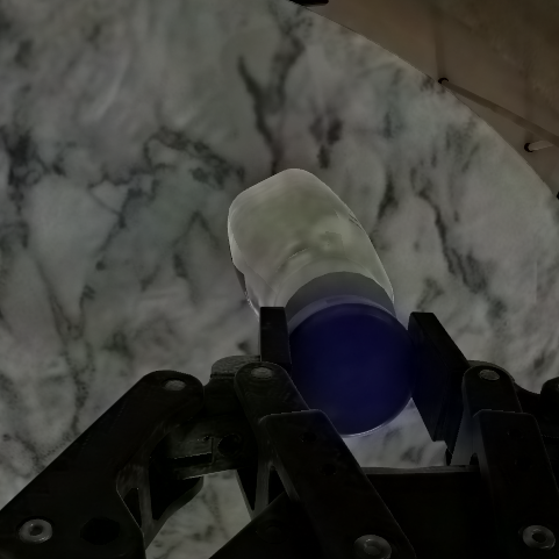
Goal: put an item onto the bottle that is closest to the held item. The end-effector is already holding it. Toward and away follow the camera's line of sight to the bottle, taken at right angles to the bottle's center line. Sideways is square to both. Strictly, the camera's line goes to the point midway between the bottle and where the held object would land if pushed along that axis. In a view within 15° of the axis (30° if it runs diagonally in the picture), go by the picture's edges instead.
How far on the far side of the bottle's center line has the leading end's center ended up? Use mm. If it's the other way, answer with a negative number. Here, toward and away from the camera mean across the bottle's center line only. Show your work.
Leading end at (341, 358), bottle at (339, 328)
Gap along the axis ≈ 4.5 mm
Pushed straight on, it lands at (338, 352)
Its miss has a component of 20.5 px away from the camera
Scale that way ≈ 2.96 px/mm
Offset = 20.5 / 2.96 = 6.9 mm
So: 6.9
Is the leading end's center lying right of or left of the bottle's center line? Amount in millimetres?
left, 3.5 mm
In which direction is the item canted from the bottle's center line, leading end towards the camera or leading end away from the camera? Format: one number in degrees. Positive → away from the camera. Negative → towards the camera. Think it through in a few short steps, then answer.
Leading end at (341, 358)
10 mm back along its center line: (346, 367)
If it were straight, that would be at (348, 372)
The difference has a component of 4.6 px towards the camera
At about 3.08 px/mm, that's 4.6 / 3.08 = 1.5 mm
Its rear end leans asin(1.5 / 10) = 9° that way, so its leading end points away from the camera
So: 9
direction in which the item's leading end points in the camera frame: [0.01, -0.20, 0.98]
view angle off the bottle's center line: 24°
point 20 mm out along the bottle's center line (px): (353, 355)
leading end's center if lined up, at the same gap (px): (342, 334)
